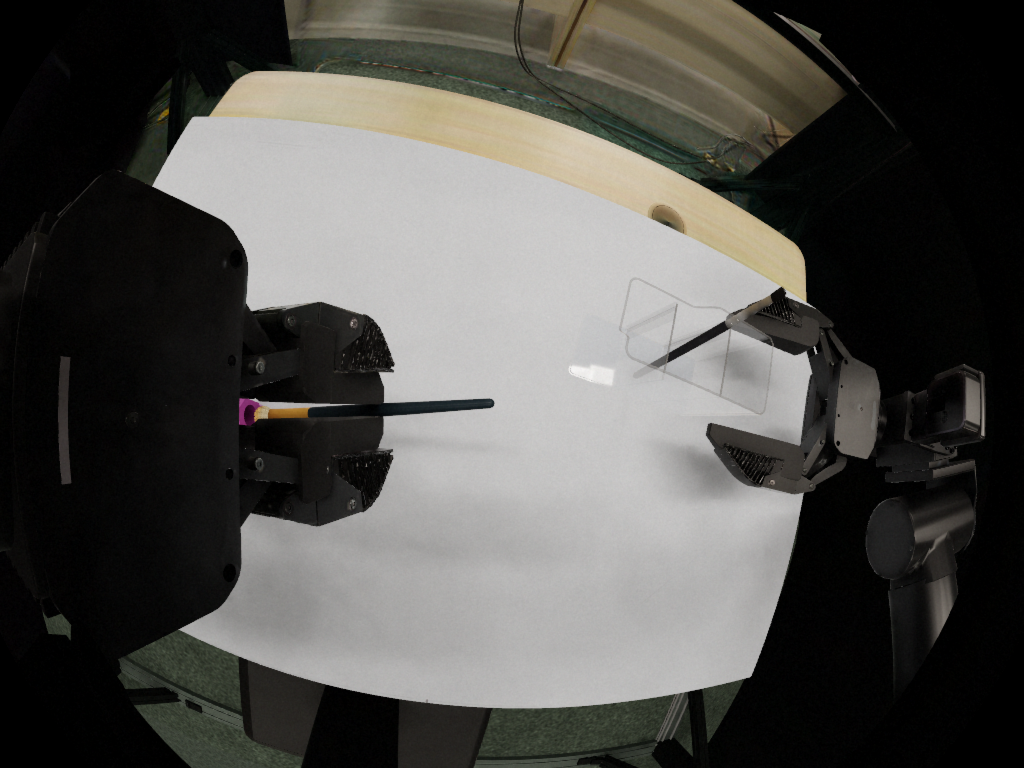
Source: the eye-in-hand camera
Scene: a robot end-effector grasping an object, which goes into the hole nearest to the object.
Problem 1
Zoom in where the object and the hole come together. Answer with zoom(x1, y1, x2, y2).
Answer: zoom(210, 370, 310, 470)
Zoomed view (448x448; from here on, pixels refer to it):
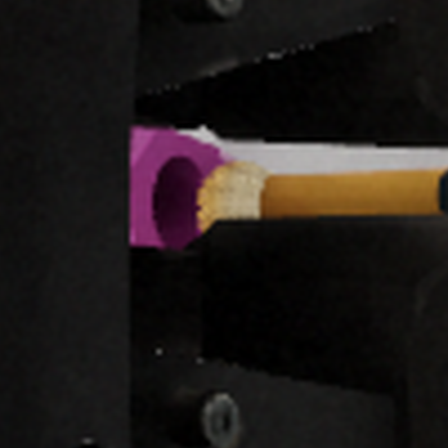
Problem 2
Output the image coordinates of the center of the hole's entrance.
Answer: (180, 204)
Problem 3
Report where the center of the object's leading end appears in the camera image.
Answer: (207, 206)
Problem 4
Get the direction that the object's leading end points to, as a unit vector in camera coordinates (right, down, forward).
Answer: [-0.97, 0.07, 0.22]
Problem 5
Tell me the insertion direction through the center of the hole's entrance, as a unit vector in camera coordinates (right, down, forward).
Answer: [-0.97, 0.08, 0.23]
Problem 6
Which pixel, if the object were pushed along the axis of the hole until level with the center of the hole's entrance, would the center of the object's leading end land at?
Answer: (198, 206)
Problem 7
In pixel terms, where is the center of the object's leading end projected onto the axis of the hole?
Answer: (189, 204)
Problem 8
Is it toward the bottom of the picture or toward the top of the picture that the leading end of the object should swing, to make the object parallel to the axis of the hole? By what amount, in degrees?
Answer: 0 degrees
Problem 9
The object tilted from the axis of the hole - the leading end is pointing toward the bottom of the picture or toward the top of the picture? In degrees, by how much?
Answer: 0 degrees
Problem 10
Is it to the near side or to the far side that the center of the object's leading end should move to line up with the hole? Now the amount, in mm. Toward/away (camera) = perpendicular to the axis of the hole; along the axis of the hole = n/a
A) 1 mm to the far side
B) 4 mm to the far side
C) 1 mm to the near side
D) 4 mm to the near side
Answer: D
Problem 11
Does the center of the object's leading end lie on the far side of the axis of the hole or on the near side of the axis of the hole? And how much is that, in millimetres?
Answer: 4 mm to the far side
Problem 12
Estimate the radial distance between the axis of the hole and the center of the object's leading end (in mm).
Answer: 4
